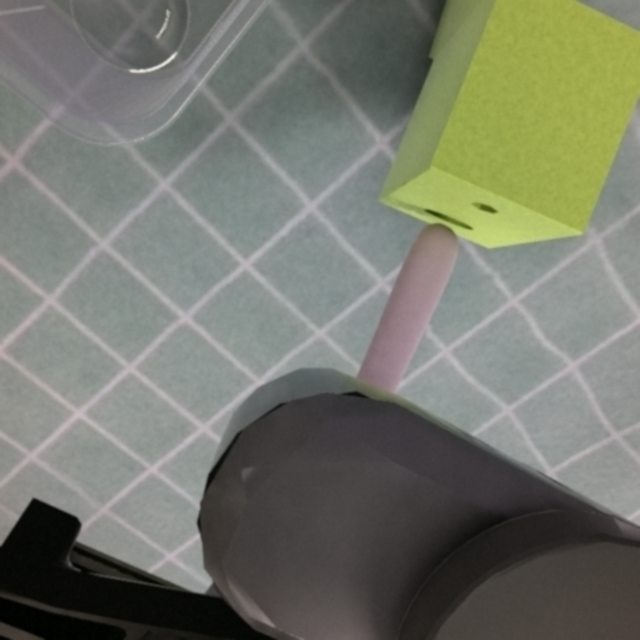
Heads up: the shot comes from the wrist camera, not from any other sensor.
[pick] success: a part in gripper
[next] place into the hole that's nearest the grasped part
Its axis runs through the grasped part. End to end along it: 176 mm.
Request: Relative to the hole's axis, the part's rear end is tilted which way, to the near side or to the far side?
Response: Near side
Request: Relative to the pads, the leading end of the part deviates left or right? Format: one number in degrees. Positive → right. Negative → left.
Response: 0
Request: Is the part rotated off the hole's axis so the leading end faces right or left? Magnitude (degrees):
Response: Right, 3°
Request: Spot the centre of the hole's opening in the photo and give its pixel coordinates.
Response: [448, 219]
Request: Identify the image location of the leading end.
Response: [445, 225]
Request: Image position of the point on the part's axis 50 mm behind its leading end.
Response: [386, 355]
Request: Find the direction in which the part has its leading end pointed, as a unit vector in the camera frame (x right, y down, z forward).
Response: [0.43, -0.88, 0.21]
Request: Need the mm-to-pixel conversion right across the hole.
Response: 2.9
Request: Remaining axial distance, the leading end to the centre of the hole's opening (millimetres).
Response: 2.4 mm
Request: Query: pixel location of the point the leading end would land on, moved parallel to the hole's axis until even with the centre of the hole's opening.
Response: [448, 219]
